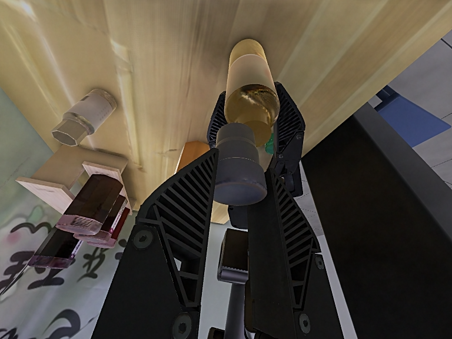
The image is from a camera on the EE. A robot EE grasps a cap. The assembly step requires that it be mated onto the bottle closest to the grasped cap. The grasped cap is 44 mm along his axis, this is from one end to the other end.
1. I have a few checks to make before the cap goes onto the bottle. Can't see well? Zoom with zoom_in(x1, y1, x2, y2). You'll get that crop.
zoom_in(170, 80, 310, 220)
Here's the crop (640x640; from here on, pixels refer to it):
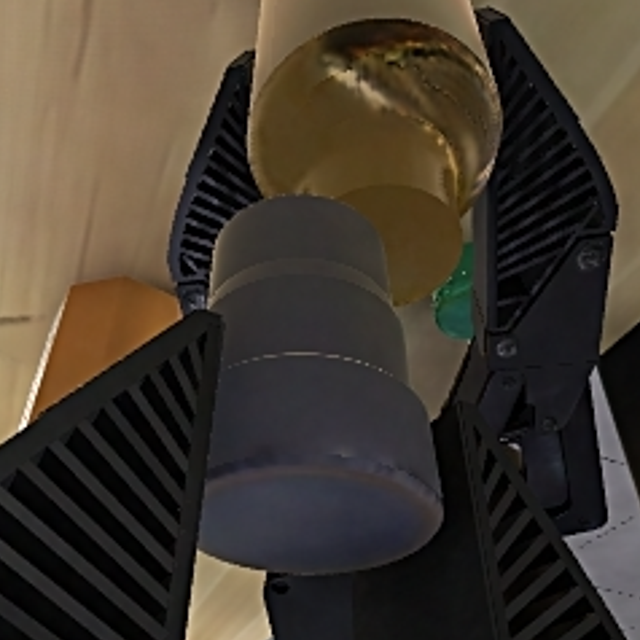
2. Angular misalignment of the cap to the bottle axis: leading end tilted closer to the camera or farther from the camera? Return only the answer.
closer
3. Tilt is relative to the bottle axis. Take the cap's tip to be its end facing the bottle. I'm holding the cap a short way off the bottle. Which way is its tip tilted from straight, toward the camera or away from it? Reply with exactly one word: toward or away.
toward
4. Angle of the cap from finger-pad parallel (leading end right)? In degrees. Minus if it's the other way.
-2
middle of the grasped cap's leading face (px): [298, 262]
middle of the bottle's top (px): [380, 252]
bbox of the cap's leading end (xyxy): [213, 192, 384, 319]
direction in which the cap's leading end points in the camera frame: [0.04, -0.83, 0.55]
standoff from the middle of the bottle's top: 3 mm
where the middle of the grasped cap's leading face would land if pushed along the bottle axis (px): [298, 250]
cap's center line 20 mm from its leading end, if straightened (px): [296, 359]
